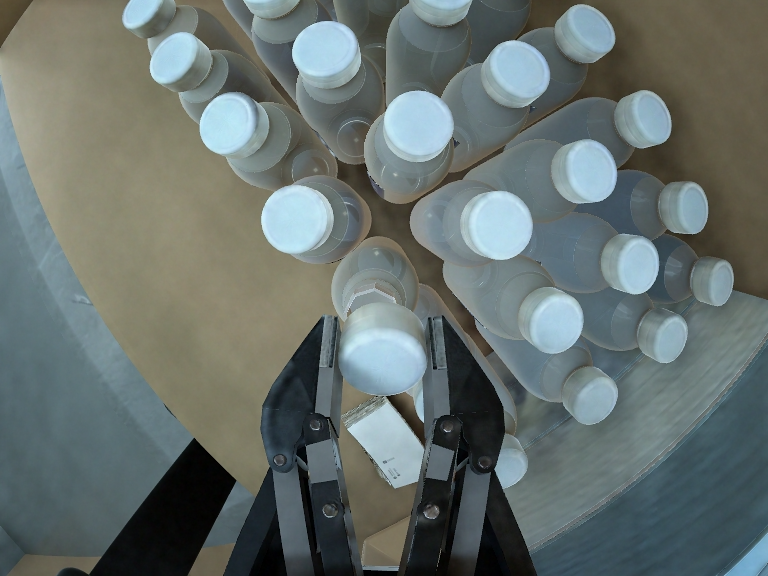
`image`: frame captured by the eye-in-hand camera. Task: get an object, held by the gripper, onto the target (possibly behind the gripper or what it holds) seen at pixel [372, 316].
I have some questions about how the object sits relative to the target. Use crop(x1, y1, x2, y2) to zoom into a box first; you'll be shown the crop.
crop(310, 230, 470, 390)
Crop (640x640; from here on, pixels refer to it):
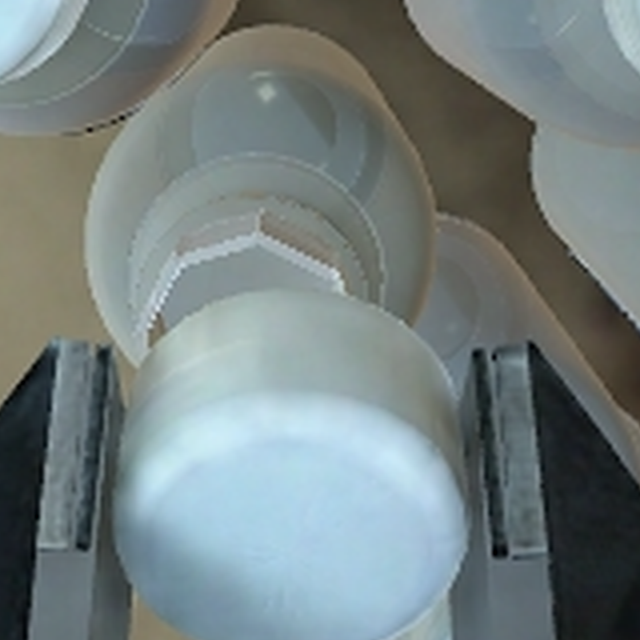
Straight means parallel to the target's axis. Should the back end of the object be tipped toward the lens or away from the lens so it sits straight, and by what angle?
Toward the lens, 19°
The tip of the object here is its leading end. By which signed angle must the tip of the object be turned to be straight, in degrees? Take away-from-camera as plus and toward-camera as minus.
+19°
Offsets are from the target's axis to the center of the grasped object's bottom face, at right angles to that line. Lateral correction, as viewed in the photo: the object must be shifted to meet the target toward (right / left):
Left
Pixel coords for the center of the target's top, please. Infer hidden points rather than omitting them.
(248, 346)
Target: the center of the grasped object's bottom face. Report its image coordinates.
(292, 425)
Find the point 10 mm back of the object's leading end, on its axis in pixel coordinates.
(291, 492)
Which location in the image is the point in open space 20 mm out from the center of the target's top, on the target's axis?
(242, 398)
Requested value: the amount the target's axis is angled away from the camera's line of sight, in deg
16°
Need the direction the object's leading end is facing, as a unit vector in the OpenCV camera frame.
[0.01, -0.50, 0.87]
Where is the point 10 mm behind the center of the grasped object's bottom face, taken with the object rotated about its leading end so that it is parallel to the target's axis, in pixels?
(291, 460)
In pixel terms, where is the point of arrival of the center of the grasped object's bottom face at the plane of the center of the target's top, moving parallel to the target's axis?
(293, 347)
